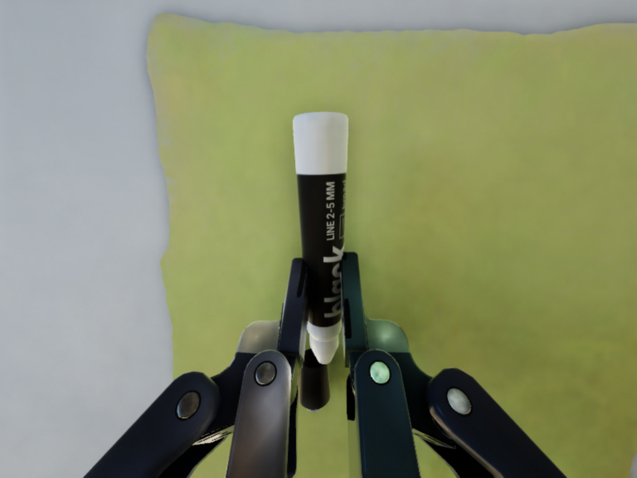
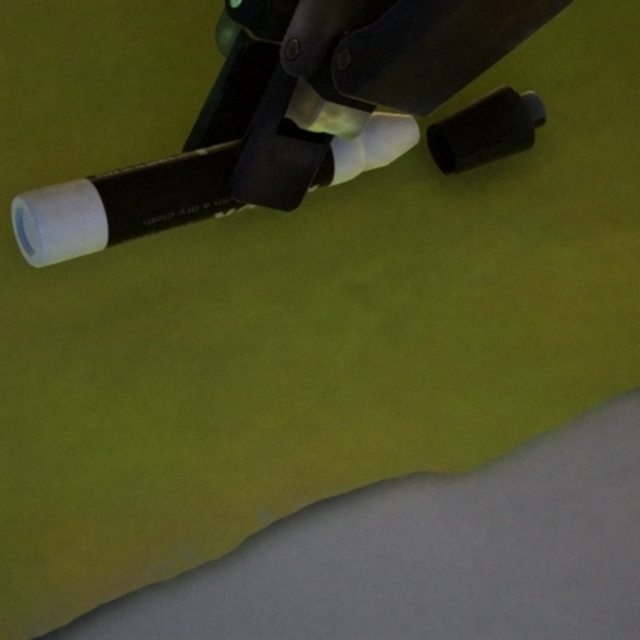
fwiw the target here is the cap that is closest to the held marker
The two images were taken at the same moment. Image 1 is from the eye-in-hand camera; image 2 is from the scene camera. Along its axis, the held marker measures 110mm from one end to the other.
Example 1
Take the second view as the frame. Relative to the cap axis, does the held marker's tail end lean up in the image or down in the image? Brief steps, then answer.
Leading end at (411, 130)
50 mm back along its center line: (244, 174)
If it were straight, that would be at (245, 203)
The difference has a component of 27.2 px up in the image
At about 3.93 px/mm, that's 27.2 / 3.93 = 6.9 mm
Its tail end leans asin(6.9 / 50) = 8° that way, so its leading end points down in the image
So: Up
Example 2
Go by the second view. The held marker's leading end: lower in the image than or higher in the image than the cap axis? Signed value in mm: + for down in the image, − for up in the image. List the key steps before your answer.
Leading end at (411, 130), cap at (442, 150)
Gap along the axis ≈ 5.1 mm
Pushed straight in, it lands at (428, 122)
Its miss has a component of 31.2 px up in the image
Scale that way ≈ 3.79 px/mm
Offset = 31.2 / 3.79 = 8.2 mm
So: -8.2
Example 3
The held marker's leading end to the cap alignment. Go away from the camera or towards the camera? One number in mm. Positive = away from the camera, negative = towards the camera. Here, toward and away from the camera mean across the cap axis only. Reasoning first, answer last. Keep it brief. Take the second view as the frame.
The second view: leading end at (411, 130), cap at (442, 150)
The first view: leading end at (324, 357), cap at (313, 358)
Let g be the gap along the axis, d the offset away from the second view's camera, and s the offset downward in the second view
s ≈ -8.2 mm
In the second view it looks 5.1 mm out along the axis: 0.92 g + 0.38 d = 5.1
In the first view it looks 5.8 mm across the axis (right is positive): 0.8 d - 0.61 s = 5.8
Solving: g = 5.1 mm, d = 1.0 mm
So: -1.0
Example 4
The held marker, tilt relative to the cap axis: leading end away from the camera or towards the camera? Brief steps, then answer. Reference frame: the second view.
If it were straight, the held marker would be seen about 68° from end-on
It's seen about 61° from end-on
Its tail end leans 68 - 61 = 7° towards the camera, so its leading end points away from the camera
So: Away
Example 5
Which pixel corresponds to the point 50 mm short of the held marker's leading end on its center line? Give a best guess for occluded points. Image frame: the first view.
(323, 273)
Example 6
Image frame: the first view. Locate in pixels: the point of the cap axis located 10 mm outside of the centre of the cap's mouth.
(313, 341)
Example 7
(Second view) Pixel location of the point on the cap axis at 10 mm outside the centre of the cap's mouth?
(409, 165)
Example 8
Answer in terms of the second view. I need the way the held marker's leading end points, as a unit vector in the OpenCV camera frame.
[0.87, -0.26, 0.42]
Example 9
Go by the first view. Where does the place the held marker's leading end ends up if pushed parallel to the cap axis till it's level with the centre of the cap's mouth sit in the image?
(324, 365)
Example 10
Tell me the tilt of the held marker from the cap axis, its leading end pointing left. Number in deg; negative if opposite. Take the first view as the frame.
-1
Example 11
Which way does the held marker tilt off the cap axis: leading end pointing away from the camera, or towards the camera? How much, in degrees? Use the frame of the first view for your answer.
Away, 11 deg
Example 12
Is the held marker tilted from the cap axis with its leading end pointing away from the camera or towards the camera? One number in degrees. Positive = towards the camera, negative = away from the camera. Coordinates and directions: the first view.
-11
